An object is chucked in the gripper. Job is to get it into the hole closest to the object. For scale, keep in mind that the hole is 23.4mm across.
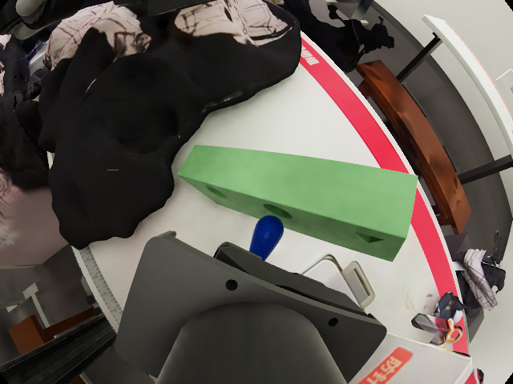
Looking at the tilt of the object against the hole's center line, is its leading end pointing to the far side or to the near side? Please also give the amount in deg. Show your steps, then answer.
If it were straight, the object would be seen about 78° from end-on
It's seen about 93° from end-on
Its back end leans 93 - 78 = 15° to the far side, so its leading end points to the near side
=> near side, 15°
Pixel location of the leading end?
[275, 216]
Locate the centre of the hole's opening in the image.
[277, 211]
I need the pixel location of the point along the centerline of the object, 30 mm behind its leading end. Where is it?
[258, 252]
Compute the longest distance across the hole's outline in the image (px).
32 px
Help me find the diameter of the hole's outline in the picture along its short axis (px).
7 px
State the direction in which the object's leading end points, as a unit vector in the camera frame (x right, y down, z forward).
[0.41, -0.91, 0.02]
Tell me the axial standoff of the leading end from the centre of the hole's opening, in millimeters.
3.4 mm
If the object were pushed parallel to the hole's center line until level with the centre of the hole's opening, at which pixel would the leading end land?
[277, 212]
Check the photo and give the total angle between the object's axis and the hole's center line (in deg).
15°
